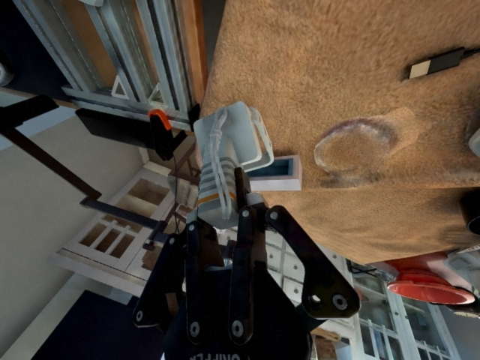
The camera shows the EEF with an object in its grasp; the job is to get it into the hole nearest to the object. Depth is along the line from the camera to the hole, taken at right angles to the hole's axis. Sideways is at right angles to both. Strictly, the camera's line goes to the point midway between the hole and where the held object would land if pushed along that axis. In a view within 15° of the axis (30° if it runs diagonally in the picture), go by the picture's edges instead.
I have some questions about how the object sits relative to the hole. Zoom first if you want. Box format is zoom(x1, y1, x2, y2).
zoom(150, 50, 310, 210)
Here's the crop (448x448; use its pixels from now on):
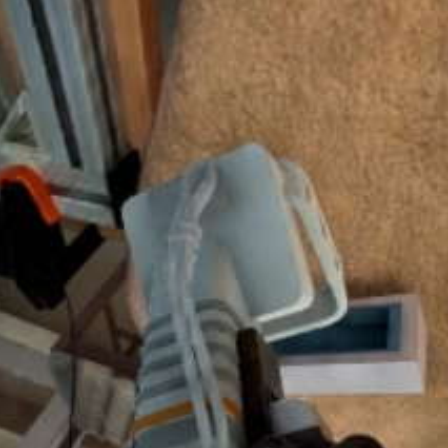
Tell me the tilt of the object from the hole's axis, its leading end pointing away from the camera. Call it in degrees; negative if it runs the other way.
-7
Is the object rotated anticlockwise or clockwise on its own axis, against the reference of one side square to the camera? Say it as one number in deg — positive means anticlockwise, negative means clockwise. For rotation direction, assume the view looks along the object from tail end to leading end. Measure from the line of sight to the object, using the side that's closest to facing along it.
-21
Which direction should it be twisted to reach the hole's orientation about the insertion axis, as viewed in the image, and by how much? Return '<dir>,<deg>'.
clockwise,13
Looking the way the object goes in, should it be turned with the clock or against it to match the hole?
With it
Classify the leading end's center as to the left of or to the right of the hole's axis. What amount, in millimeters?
14.6 mm left
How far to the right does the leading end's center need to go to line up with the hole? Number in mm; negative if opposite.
14.6
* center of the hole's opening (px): (318, 331)
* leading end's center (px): (280, 321)
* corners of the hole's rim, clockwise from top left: (260, 317), (389, 306), (387, 348), (253, 354)
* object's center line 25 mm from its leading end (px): (260, 288)
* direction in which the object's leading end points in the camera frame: [0.42, 0.56, 0.71]
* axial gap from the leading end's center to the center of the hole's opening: 26.1 mm
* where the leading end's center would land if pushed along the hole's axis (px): (296, 346)
